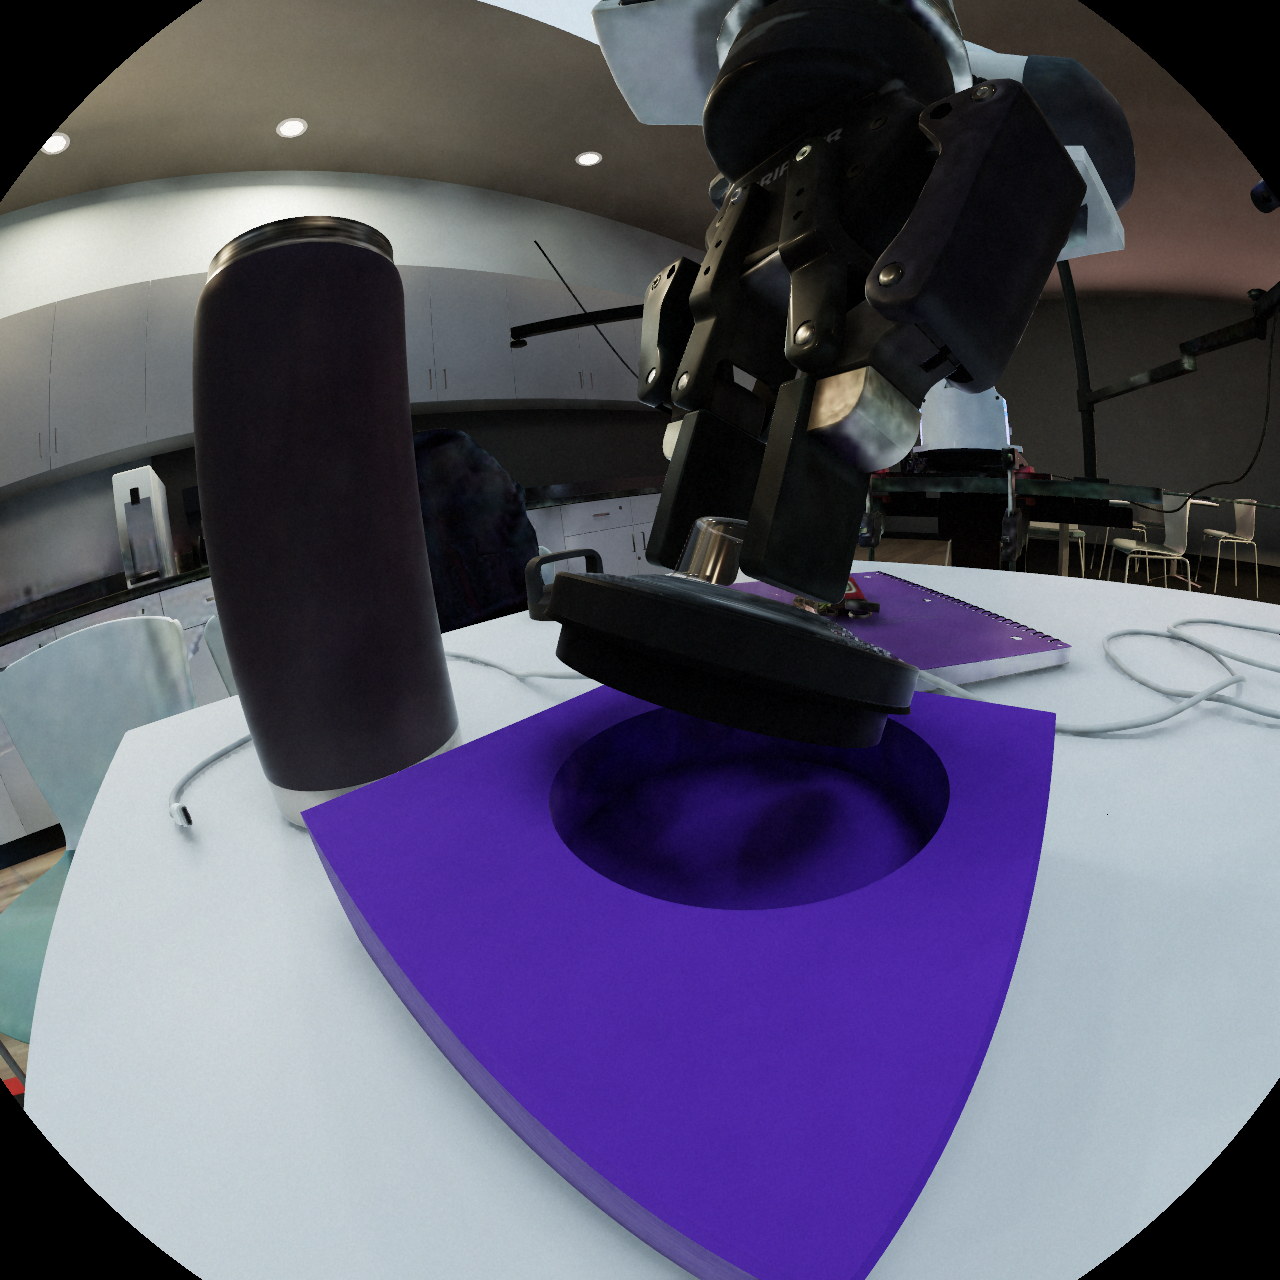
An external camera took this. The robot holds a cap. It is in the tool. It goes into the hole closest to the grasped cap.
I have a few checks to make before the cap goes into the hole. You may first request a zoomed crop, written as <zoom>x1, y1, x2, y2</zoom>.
<zoom>310, 470, 1080, 1240</zoom>
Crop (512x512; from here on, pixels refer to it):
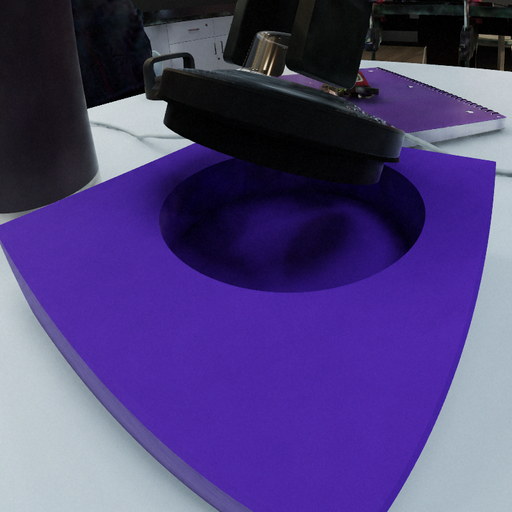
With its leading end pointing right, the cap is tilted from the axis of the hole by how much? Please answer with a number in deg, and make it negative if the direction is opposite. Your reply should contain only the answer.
-18
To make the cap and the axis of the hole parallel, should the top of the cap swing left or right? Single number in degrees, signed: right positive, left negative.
-18
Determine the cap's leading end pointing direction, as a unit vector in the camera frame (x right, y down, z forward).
[-0.25, 0.97, 0.08]
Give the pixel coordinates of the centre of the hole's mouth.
(291, 198)
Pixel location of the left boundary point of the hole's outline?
(164, 200)
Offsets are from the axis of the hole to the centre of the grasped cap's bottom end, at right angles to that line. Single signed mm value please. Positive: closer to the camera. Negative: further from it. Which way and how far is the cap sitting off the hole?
-7.6
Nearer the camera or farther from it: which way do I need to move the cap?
Nearer the camera.
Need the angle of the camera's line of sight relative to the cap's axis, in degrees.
82°
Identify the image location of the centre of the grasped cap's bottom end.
(272, 146)
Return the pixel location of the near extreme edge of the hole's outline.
(297, 292)
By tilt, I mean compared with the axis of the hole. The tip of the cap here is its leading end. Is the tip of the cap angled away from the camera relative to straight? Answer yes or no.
no
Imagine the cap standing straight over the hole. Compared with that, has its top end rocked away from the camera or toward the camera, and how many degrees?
Away from the camera, 14 degrees.
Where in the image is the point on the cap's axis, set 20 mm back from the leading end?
(288, 85)
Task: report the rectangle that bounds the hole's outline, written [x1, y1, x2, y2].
[159, 149, 425, 292]
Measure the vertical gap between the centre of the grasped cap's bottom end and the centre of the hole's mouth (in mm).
14.6 mm
